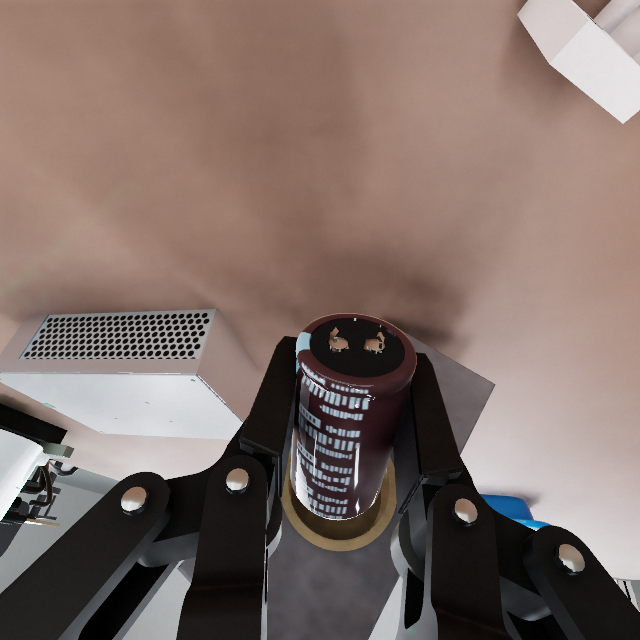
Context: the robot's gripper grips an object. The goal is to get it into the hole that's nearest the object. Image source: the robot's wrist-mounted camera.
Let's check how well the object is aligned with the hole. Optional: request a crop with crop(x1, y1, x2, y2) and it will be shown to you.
crop(180, 330, 490, 640)
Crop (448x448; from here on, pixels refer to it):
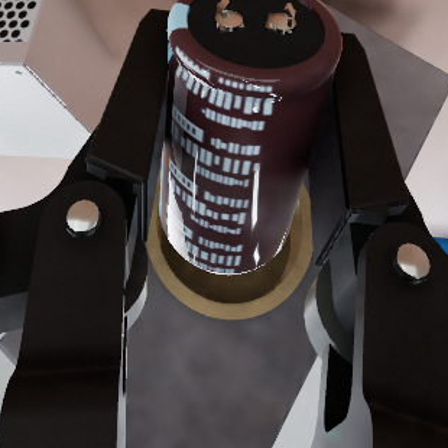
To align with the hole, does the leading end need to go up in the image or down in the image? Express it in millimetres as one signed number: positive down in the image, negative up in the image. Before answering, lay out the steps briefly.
Leading end at [224, 211], hole at [229, 218]
Gap along the axis ≈ 8.4 mm
Pushed straight in, it lands at [222, 218]
Its miss has a component of 0.3 px up in the image
Scale that way ≈ 4.07 px/mm
Offset = 0.3 / 4.07 = 0.1 mm
Answer: +0.1
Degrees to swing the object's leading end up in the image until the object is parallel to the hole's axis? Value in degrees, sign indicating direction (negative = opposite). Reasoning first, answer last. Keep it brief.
Leading end at [224, 211]
50 mm back along its center line: [248, 62]
If it were straight, that would be at [238, 146]
The difference has a component of 90.2 px up in the image
At about 5.11 px/mm, that's 90.2 / 5.11 = 17.7 mm
Its rear end leans asin(17.7 / 50) = 21° that way, so its leading end points down in the image
Answer: +21
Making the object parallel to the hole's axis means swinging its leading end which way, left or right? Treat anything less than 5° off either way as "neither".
neither
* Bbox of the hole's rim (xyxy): [156, 146, 302, 303]
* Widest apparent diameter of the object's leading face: 131 px
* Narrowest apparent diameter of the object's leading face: 117 px
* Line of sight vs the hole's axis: 12°
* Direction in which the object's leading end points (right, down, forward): [-0.07, 0.83, 0.56]
